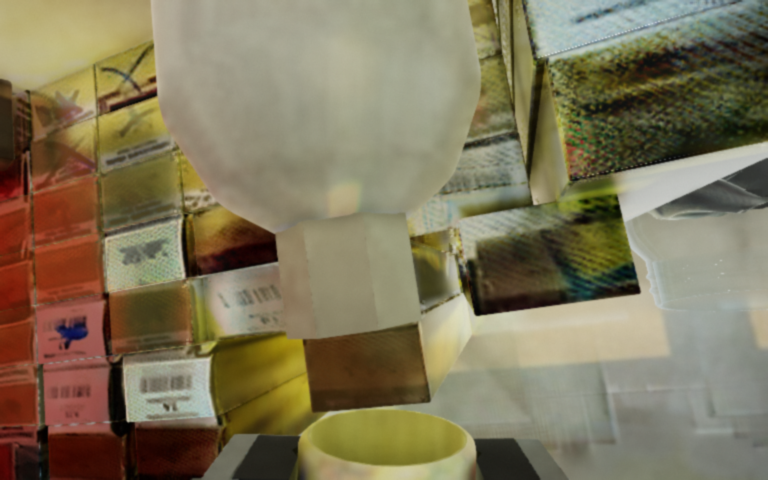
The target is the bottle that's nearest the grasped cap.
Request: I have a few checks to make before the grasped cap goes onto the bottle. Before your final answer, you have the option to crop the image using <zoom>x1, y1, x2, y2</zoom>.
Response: <zoom>230, 140, 570, 480</zoom>
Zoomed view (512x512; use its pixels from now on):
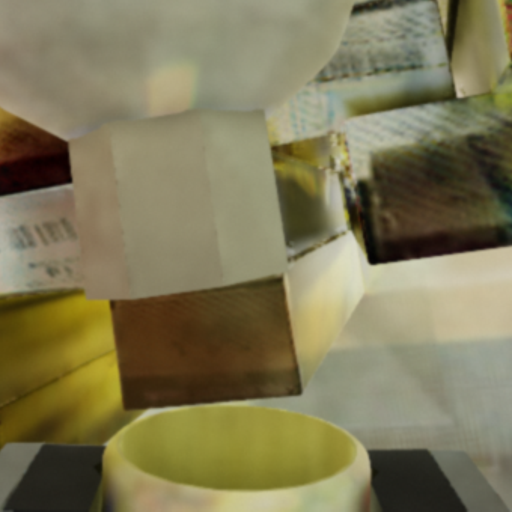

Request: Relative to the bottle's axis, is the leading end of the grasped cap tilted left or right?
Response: right

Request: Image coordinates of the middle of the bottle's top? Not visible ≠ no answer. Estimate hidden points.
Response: [192, 281]

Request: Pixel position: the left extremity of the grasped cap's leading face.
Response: [104, 439]

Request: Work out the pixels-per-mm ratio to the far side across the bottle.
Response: 0.6

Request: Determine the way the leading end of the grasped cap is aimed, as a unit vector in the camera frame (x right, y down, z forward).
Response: [0.02, -0.99, 0.13]

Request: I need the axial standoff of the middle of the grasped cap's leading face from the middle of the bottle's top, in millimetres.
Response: 20.7

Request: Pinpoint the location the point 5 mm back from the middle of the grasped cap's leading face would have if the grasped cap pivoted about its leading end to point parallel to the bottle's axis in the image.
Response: [242, 480]

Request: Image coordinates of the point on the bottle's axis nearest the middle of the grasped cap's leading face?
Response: [214, 439]

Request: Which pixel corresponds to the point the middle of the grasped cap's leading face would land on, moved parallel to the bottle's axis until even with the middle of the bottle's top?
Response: [213, 279]
